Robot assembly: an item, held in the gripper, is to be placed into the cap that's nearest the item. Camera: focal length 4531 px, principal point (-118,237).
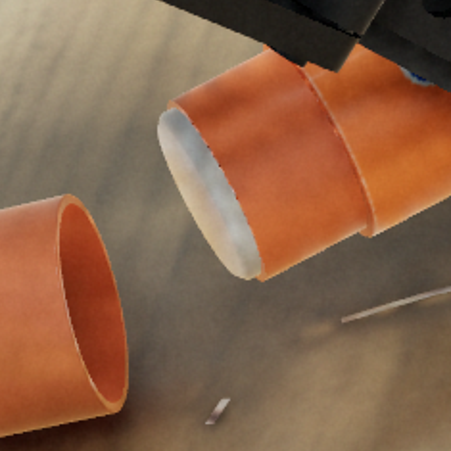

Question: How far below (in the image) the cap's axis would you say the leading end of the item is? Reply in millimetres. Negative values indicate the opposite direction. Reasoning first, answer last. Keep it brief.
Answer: Leading end at (198,200), cap at (93,303)
Gap along the axis ≈ 15.3 mm
Pushed straight in, it lands at (79,227)
Its miss has a component of 76.8 px toward the top of the picture
Scale that way ≈ 8.17 px/mm
Offset = 76.8 / 8.17 = 9.4 mm
Answer: -9.4
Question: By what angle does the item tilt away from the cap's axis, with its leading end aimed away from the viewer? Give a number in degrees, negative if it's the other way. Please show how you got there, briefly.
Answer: If it were straight, the item would be seen about 77° from end-on
It's seen about 98° from end-on
Its rear end leans 98 - 77 = 21° away from the viewer, so its leading end points toward the viewer
Answer: -21
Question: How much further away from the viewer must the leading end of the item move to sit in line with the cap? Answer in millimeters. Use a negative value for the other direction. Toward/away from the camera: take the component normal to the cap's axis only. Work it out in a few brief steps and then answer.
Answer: Leading end at (198,200), cap at (93,303)
Gap along the axis ≈ 15.3 mm
Pushed straight in, it lands at (79,227)
Its miss has a component of 3.2 px away from the viewer
Scale that way ≈ 2.03 px/mm
Offset = 3.2 / 2.03 = 1.6 mm
Answer: -1.6
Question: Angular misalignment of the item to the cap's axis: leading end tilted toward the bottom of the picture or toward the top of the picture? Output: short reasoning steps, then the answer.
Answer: Leading end at (198,200)
30 mm back along its center line: (414,87)
If it were straight, that would be at (437,146)
The difference has a component of 63.8 px toward the top of the picture
At about 8.27 px/mm, that's 63.8 / 8.27 = 7.7 mm
Its rear end leans asin(7.7 / 30) = 15° that way, so its leading end points toward the bottom of the picture
Answer: down
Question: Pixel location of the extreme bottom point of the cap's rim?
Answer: (115,403)
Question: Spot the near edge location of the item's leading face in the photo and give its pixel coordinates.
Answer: (207,188)
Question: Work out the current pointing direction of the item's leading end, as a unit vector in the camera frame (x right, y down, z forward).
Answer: [-0.88, 0.46, -0.08]
